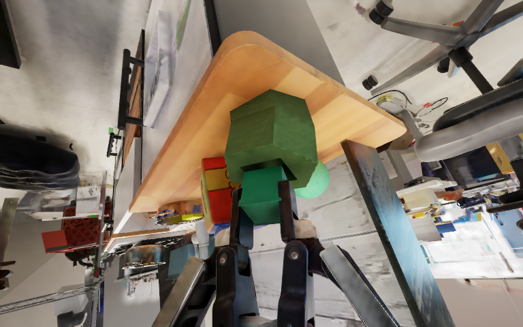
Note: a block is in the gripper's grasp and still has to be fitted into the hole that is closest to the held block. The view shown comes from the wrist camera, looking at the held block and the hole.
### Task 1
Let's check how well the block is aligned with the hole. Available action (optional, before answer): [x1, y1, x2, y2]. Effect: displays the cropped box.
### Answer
[200, 120, 310, 230]
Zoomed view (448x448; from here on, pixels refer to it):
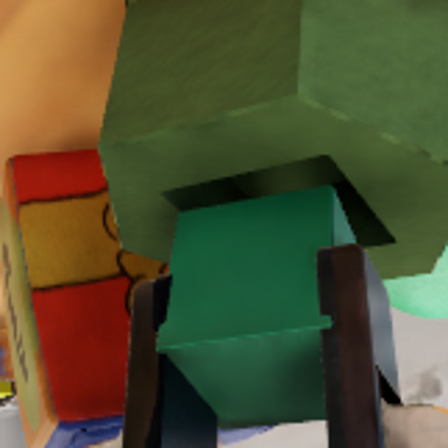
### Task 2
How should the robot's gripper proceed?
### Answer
Tilt the block's rear end 10.7° further from the camera, pivoting on its leading end. Roll it 7.9° anticlockwise, as seen from its rear end. Then slide it straight in.
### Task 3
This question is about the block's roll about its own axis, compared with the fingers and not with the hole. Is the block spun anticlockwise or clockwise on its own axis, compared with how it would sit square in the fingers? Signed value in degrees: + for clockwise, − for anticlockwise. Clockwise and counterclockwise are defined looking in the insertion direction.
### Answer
+0.8
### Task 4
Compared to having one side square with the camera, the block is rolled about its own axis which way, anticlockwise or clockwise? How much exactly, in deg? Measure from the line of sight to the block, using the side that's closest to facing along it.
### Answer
anticlockwise, 20.2°
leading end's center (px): [278, 246]
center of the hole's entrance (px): [282, 218]
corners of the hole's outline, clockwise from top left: [158, 192], [327, 153], [398, 242], [246, 268]
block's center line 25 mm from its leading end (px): [272, 362]
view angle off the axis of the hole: 60.7°
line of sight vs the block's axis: 51.9°
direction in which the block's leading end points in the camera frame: [0.07, -0.73, 0.68]
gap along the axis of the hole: 6.4 mm
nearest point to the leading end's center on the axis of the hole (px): [280, 247]
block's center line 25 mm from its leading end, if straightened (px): [270, 373]
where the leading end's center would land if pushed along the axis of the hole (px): [280, 216]
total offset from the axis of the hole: 0.7 mm
